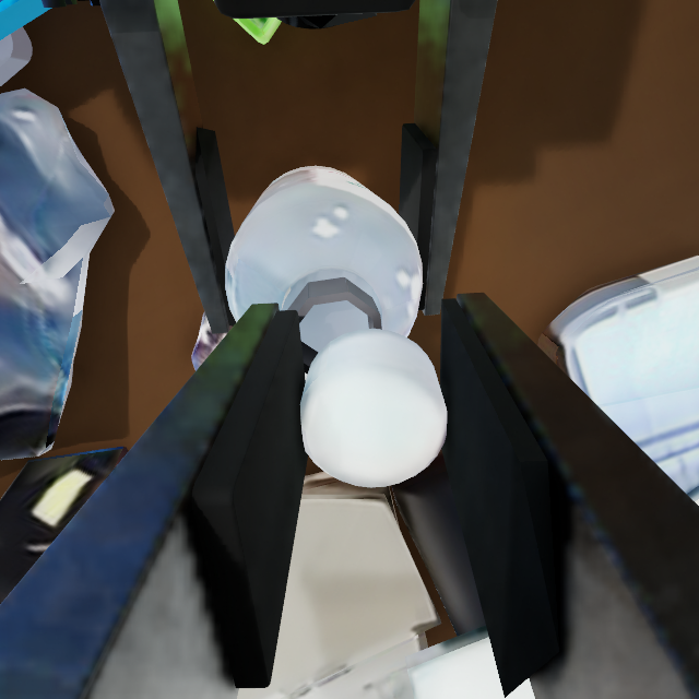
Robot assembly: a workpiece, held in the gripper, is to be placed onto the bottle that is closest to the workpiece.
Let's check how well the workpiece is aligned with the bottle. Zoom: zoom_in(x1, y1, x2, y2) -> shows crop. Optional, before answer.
zoom_in(220, 220, 510, 510)
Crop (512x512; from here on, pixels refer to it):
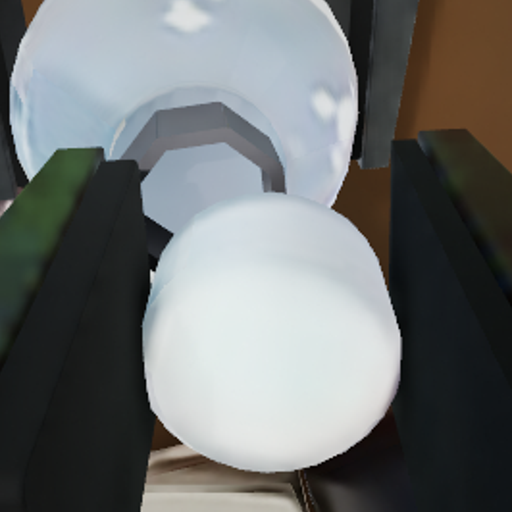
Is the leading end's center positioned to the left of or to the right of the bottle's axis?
right
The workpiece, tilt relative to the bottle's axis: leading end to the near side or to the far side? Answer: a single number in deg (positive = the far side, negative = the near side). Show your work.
Leading end at [267, 301]
10 mm back along its center line: [269, 356]
If it were straight, that would be at [284, 357]
The difference has a component of 4.1 px to the near side
At about 10.14 px/mm, that's 4.1 / 10.14 = 0.4 mm
Its rear end leans asin(0.4 / 10) = 2° that way, so its leading end points to the far side
Answer: 2
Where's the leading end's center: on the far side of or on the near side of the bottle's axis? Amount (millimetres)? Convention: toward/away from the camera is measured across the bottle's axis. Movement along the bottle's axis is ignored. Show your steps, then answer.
Leading end at [267, 301], bottle at [205, 213]
Gap along the axis ≈ 5.1 mm
Pushed straight on, it lands at [260, 276]
Its miss has a component of 75.4 px to the far side
Scale that way ≈ 9.25 px/mm
Offset = 75.4 / 9.25 = 8.2 mm
Answer: 8.2 mm to the far side
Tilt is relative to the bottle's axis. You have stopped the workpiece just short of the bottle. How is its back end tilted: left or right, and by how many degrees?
Left, 7°
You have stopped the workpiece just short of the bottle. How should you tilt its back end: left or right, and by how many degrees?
Right, 7°
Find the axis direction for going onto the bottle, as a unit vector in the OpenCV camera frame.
[-0.10, -0.40, 0.91]
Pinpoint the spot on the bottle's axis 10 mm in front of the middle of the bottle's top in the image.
[213, 257]
